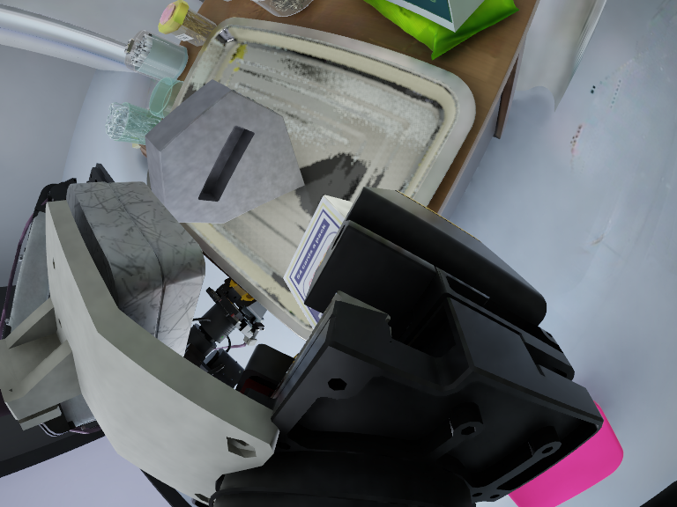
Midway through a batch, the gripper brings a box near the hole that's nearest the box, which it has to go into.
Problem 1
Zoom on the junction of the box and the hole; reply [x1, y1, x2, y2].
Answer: [140, 80, 400, 340]
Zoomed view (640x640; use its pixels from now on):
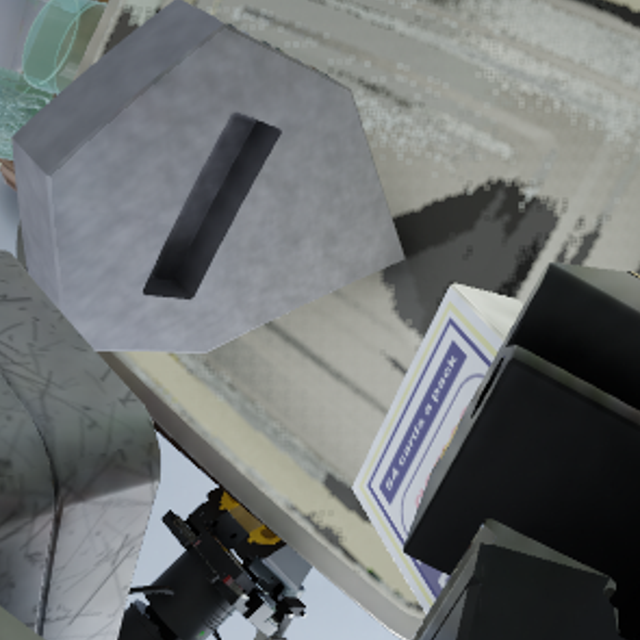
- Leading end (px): x=430, y=395
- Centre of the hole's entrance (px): x=210, y=210
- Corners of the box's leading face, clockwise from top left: x=449, y=279, x=518, y=297, x=415, y=491, x=348, y=488
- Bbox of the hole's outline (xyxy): [140, 110, 283, 299]
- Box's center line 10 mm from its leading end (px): x=450, y=422
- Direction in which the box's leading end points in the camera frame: [-0.49, -0.60, 0.64]

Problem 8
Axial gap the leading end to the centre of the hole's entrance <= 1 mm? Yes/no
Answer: No
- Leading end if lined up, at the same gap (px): x=430, y=395
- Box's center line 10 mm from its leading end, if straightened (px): x=462, y=422
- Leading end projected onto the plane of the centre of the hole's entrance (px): x=209, y=210

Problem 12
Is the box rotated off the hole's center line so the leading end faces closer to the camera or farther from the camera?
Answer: Farther

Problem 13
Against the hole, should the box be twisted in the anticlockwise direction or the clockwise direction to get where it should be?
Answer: clockwise

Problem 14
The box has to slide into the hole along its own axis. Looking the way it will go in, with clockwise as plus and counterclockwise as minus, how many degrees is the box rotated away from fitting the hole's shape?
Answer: -8.8°
